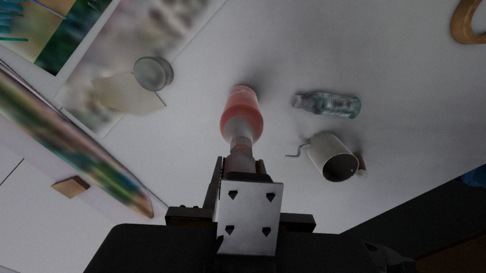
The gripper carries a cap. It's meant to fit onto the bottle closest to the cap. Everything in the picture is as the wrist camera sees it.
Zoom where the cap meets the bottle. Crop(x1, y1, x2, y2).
crop(170, 100, 270, 200)
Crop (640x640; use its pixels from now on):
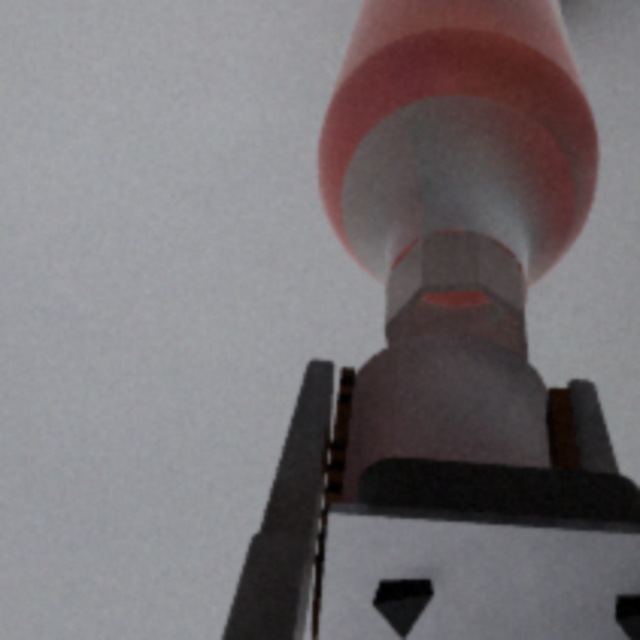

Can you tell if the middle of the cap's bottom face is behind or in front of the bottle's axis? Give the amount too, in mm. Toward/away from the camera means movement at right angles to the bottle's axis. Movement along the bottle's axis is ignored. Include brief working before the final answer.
Leading end at (447, 414), bottle at (457, 344)
Gap along the axis ≈ 15.3 mm
Pushed straight on, it lands at (447, 359)
Its miss has a component of 14.8 px away from the viewer
Scale that way ≈ 5.2 px/mm
Offset = 14.8 / 5.2 = 2.8 mm
Answer: behind, 2.8 mm

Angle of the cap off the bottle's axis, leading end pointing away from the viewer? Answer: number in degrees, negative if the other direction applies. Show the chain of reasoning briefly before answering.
Leading end at (447, 414)
10 mm back along its center line: (447, 461)
If it were straight, that would be at (447, 454)
The difference has a component of 7.5 px away from the viewer
At about 5.61 px/mm, that's 7.5 / 5.61 = 1.3 mm
Its back end leans asin(1.3 / 10) = 7° that way, so its leading end points toward the viewer
Answer: -7

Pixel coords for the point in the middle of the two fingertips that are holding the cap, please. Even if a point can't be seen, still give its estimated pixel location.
(447, 413)

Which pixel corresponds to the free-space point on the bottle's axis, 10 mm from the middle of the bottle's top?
(457, 378)

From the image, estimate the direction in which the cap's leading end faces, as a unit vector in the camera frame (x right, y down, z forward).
[-0.01, -0.56, 0.83]

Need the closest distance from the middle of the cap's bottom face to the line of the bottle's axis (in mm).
3.2 mm
